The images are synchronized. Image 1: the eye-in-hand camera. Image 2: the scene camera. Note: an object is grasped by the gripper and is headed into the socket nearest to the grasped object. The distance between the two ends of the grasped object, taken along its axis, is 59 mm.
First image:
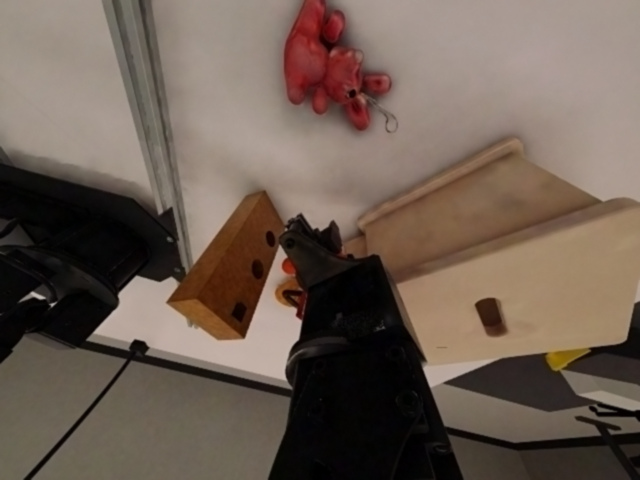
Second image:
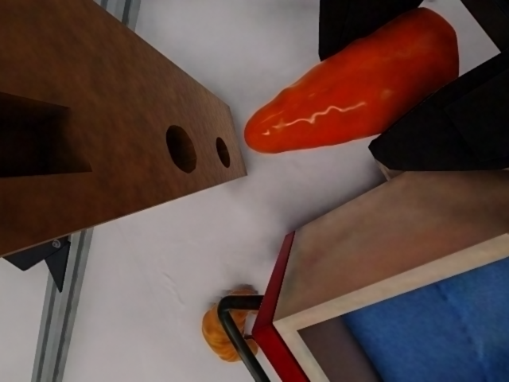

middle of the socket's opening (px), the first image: (257, 269)
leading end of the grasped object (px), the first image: (282, 268)
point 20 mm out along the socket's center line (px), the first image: (276, 266)
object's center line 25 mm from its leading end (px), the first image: (306, 260)
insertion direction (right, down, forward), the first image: [-0.94, 0.18, 0.29]
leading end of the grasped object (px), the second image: (245, 141)
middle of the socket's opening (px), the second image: (182, 149)
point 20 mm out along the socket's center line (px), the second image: (230, 133)
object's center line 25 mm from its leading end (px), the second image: (313, 112)
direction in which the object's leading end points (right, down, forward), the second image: [-0.93, 0.35, 0.14]
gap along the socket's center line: 25 mm
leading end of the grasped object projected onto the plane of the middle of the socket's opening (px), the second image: (185, 159)
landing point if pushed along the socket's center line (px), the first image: (259, 271)
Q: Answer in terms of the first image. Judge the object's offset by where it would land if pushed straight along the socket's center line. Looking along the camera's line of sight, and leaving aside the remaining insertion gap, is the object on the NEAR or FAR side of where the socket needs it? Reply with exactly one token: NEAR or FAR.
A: FAR
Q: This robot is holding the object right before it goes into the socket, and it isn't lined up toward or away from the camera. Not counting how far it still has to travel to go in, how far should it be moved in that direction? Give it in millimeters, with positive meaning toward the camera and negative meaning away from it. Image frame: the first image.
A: +3 mm
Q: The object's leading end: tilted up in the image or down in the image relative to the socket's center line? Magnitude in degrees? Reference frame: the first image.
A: 8.9° down
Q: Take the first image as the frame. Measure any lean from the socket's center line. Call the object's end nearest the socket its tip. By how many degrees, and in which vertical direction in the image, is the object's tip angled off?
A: 8.9° down
